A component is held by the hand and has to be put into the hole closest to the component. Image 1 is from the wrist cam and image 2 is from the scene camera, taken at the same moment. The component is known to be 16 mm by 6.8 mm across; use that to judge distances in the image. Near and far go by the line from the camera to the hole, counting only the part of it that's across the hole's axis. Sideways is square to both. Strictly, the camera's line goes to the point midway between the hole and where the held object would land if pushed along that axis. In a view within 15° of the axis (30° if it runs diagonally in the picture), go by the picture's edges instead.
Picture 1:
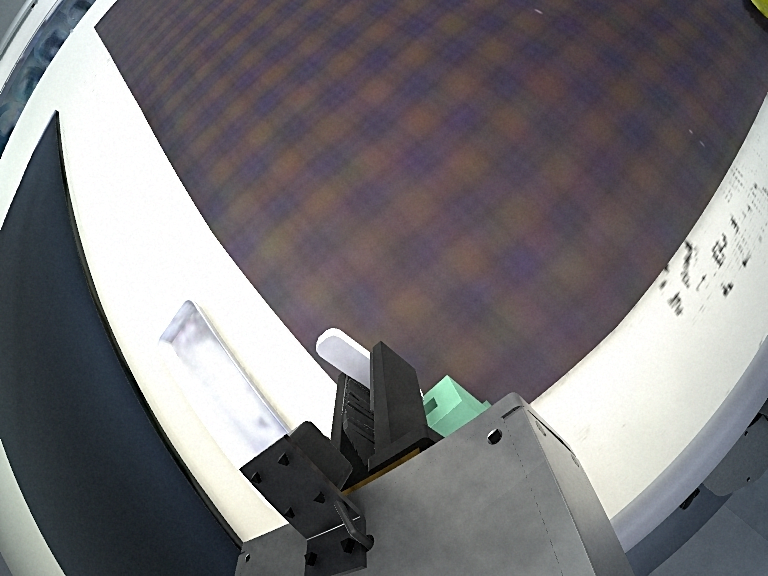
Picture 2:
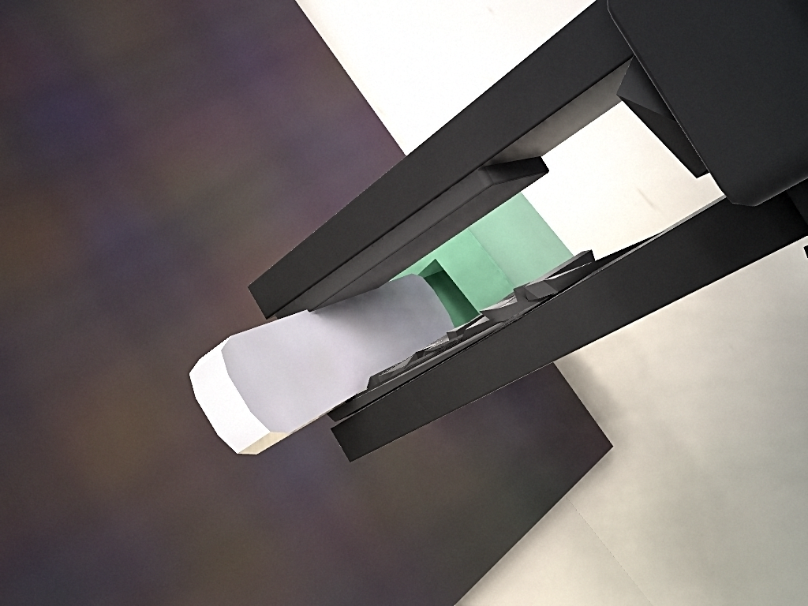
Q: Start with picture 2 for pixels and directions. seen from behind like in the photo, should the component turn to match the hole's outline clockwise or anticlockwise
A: anticlockwise
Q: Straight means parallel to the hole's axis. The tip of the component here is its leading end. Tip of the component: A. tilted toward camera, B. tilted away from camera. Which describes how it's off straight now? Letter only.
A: B
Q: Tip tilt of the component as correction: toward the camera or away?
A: As correction, the tip should be tilted 3° toward the camera.
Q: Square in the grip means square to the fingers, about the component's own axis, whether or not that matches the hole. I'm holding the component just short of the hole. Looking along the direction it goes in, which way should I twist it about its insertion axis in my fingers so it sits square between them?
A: Clockwise
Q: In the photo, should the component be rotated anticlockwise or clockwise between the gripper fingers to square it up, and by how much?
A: It should be rotated 2° clockwise between the fingers.
